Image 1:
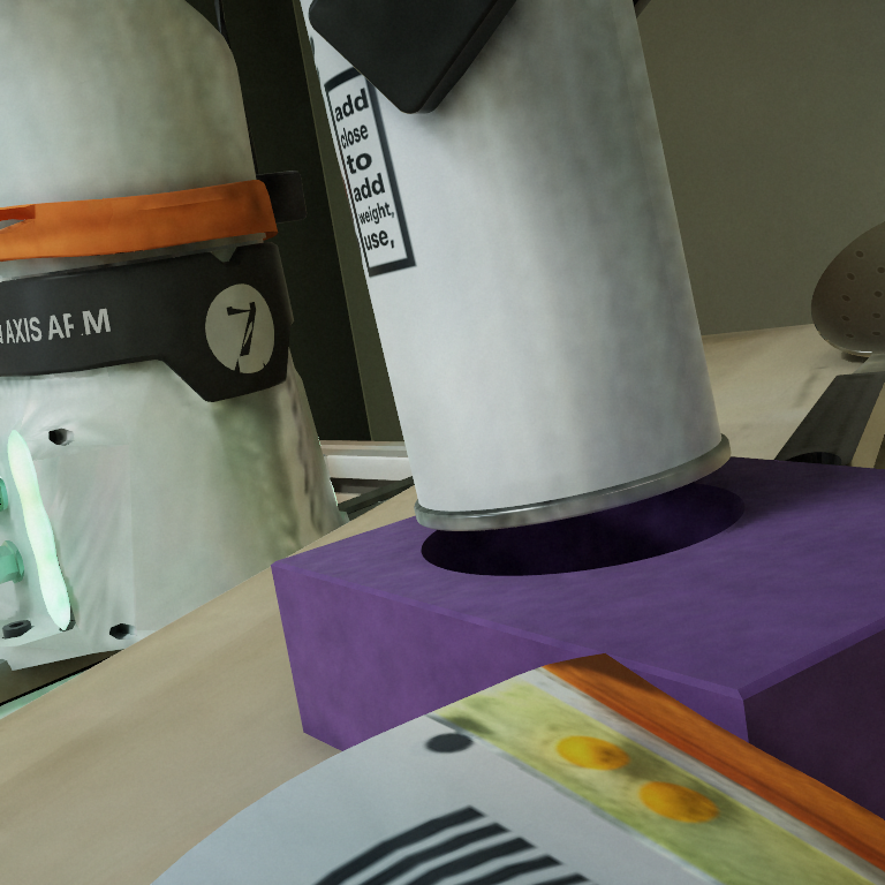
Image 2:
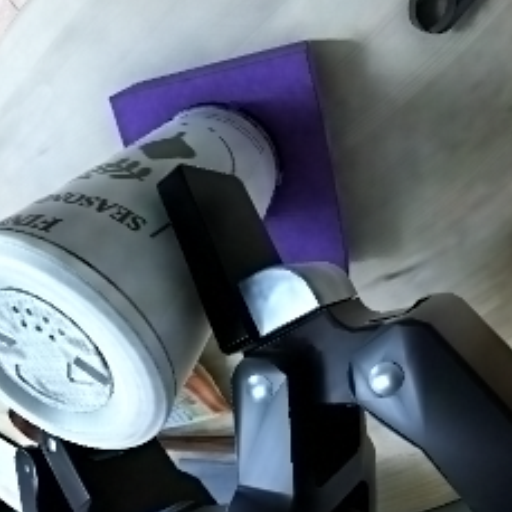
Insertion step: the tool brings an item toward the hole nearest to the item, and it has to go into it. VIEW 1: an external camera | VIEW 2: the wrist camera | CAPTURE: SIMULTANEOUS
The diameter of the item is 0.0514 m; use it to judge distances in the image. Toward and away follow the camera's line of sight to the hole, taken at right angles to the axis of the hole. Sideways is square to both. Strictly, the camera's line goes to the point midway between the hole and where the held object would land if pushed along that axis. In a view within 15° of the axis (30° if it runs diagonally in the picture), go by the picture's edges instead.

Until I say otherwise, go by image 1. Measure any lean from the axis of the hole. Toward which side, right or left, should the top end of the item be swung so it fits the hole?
right

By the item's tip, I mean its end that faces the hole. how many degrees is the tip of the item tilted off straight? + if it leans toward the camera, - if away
+2°

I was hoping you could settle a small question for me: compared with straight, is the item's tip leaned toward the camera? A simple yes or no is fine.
Yes

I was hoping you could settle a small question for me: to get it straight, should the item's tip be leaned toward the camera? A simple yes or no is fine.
No
